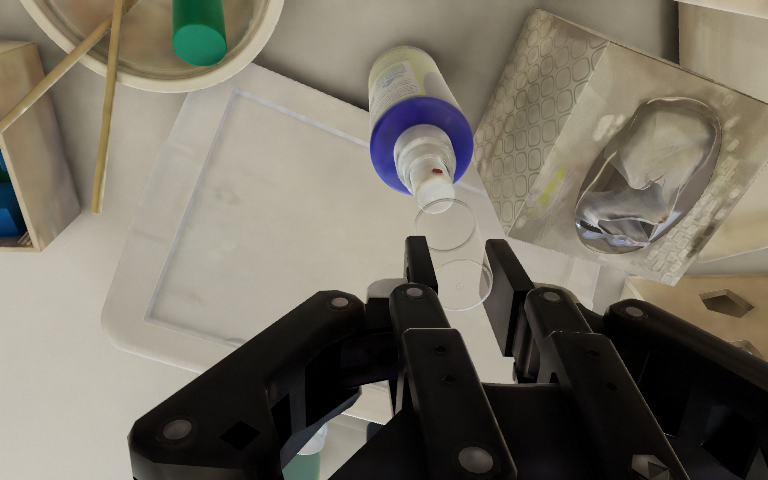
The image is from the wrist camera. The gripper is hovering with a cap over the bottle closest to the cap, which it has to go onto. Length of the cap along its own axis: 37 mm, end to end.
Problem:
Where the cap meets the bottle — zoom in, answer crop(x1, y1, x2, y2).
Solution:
crop(370, 150, 520, 300)
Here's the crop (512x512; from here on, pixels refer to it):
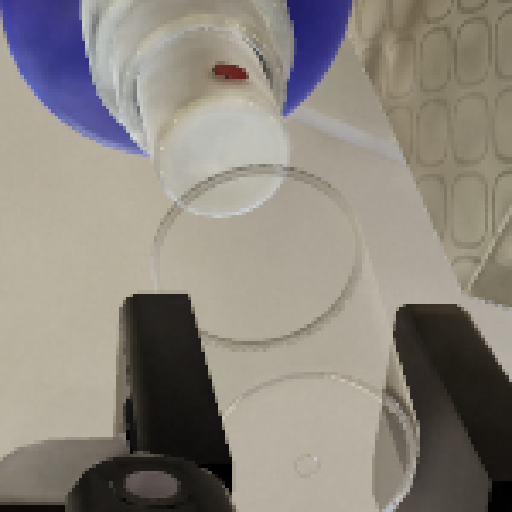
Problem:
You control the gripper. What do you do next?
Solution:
Shift the cap 3.8 mm towards the camera. Then slide it straight on.
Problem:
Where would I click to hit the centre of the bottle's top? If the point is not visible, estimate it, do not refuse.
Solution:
[223, 159]
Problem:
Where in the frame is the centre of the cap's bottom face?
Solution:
[256, 258]
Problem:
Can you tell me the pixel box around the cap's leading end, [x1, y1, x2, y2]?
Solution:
[151, 164, 363, 347]
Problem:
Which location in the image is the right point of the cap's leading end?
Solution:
[361, 230]
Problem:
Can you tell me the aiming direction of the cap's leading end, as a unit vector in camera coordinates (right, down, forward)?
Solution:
[-0.02, -0.53, 0.85]
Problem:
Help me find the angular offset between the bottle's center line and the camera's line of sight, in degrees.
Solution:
26°
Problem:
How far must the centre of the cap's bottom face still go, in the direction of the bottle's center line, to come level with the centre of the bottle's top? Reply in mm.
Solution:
17.9 mm
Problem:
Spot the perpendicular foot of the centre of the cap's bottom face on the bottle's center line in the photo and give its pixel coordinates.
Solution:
[243, 230]
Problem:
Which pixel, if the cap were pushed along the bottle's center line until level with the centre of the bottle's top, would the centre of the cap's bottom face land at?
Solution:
[236, 185]
